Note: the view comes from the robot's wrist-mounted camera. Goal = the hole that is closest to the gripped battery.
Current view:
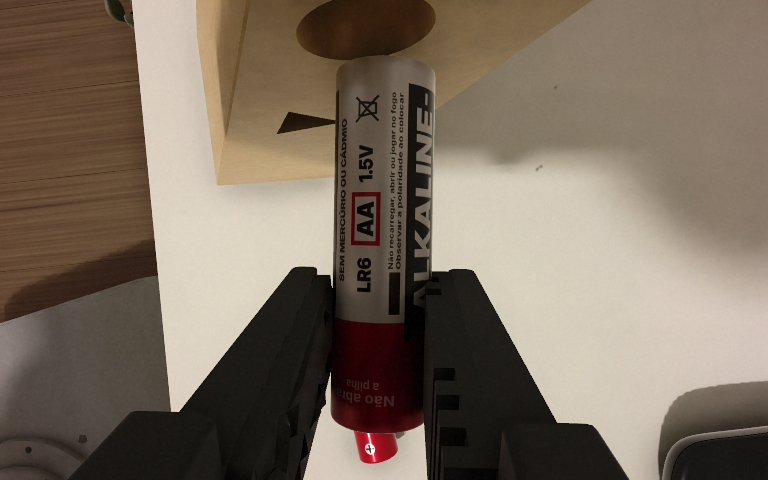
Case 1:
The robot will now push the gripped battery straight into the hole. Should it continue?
No. Tilt the gripped battery's rear end 9° right, pivoting on its leading end. Move the gripped battery 2 mm left and 6 mm towards the camera. Then push it straight in.
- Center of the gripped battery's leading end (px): (385, 71)
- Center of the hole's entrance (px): (366, 30)
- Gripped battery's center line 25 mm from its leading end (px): (382, 247)
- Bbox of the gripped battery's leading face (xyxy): [336, 51, 435, 87]
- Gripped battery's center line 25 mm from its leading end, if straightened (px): (410, 245)
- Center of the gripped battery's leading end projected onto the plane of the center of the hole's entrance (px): (382, 48)
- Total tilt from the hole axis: 9°
